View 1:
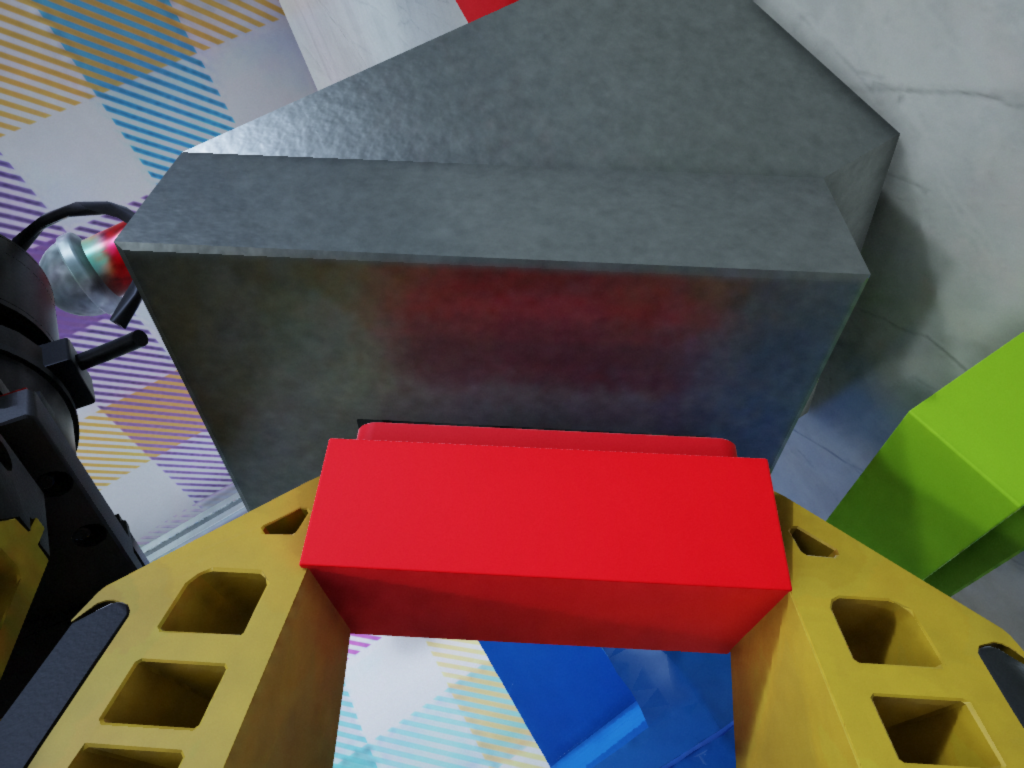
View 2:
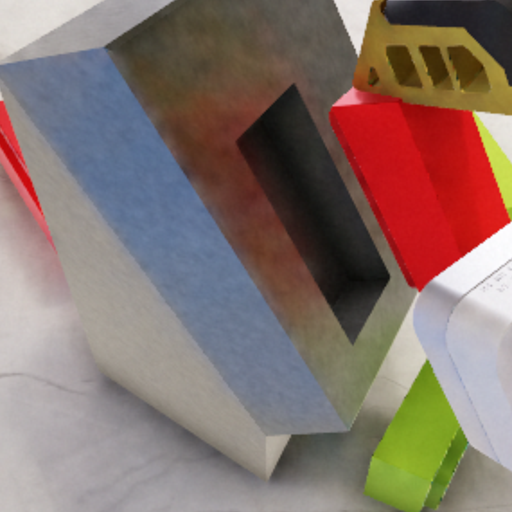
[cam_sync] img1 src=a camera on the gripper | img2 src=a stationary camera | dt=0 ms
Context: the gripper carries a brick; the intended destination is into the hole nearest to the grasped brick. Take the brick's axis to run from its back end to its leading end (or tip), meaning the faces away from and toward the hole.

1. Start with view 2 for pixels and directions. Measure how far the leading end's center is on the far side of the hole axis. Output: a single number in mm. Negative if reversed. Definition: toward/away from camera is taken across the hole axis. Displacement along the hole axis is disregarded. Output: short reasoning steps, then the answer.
View 2: leading end at (392, 184), hole at (324, 219)
View 1: leading end at (543, 470), hole at (527, 478)
Let g be the gap along the axis, d the offset away from view 2's camera, and s the offset downward in view 2
s ≈ -7.3 mm
In view 2 it looks 19.9 mm out along the axis: 0.84 g + 0.54 d + 0.01 s = 19.9
In view 1 it looks -1.4 mm out along the axis: 0.82 g - 0.5 d + 0.28 s = -1.4
Solving: g = 12.0 mm, d = 18.4 mm
Answer: 18.4
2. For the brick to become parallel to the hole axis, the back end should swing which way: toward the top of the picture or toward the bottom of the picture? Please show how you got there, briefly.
Leading end at (392, 184)
20 mm back along its center line: (453, 181)
If it were straight, that would be at (456, 177)
The difference has a component of 4.7 px toward the bottom of the picture
At about 3.61 px/mm, that's 4.7 / 3.61 = 1.3 mm
Its back end leans asin(1.3 / 20) = 4° that way, so its leading end points toward the top of the picture
Answer: up
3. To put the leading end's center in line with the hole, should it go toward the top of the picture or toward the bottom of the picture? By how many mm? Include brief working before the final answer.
Leading end at (392, 184), hole at (324, 219)
Gap along the axis ≈ 12.0 mm
Pushed straight in, it lands at (355, 189)
Its miss has a component of 26.4 px toward the top of the picture
Scale that way ≈ 3.63 px/mm
Offset = 26.4 / 3.63 = 7.3 mm
Answer: down, 7.3 mm
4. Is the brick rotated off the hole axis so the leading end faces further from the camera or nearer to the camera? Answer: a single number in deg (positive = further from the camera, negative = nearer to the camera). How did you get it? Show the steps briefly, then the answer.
If it were straight, the brick would be seen about 62° from end-on
It's seen about 56° from end-on
Its back end leans 62 - 56 = 6° nearer to the camera, so its leading end points further from the camera
Answer: 6
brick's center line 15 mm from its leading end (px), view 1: (540, 556)
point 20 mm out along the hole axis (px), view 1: (523, 569)
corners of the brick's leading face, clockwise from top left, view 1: (355, 419), (740, 437), (700, 513), (381, 497)
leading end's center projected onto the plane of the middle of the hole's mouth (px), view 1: (544, 415)
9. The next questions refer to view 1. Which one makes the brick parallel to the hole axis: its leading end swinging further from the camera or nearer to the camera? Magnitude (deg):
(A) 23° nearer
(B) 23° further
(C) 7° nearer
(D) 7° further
D
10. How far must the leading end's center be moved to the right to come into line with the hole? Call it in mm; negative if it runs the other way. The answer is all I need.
-2.8
